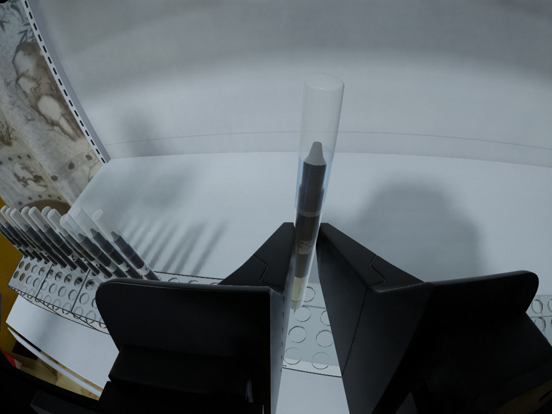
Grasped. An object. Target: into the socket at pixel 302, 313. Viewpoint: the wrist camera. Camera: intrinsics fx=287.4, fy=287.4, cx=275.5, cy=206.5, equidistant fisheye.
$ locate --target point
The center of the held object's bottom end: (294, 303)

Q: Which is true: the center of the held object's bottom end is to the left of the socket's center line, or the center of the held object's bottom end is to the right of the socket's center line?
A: Left
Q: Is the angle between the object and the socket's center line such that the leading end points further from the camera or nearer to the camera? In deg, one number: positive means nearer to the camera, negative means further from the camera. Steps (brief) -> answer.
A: Leading end at (294, 303)
50 mm back along its center line: (301, 260)
If it were straight, that would be at (281, 258)
The difference has a component of 5.8 px nearer to the camera
At about 1.9 px/mm, that's 5.8 / 1.9 = 3.1 mm
Its rear end leans asin(3.1 / 50) = 4° that way, so its leading end points further from the camera
So: -4
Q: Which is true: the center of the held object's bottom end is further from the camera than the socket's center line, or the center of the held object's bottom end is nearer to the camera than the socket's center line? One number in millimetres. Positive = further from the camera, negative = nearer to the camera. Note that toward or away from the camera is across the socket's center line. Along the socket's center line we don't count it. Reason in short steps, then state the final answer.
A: Leading end at (294, 303), socket at (302, 313)
Gap along the axis ≈ 32.2 mm
Pushed straight in, it lands at (300, 321)
Its miss has a component of 6.8 px nearer to the camera
Scale that way ≈ 1.32 px/mm
Offset = 6.8 / 1.32 = 5.2 mm
So: -5.2
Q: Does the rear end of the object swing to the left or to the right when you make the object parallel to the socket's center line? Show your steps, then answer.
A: Leading end at (294, 303)
50 mm back along its center line: (301, 260)
If it were straight, that would be at (281, 258)
The difference has a component of 18.7 px to the right
At about 2.27 px/mm, that's 18.7 / 2.27 = 8.2 mm
Its rear end leans asin(8.2 / 50) = 9° that way, so its leading end points to the left
So: Left
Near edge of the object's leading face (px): (296, 310)
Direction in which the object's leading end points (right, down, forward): [0.00, 0.66, 0.75]
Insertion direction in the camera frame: [0.17, 0.67, 0.72]
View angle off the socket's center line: 22°
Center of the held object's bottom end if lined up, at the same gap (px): (297, 294)
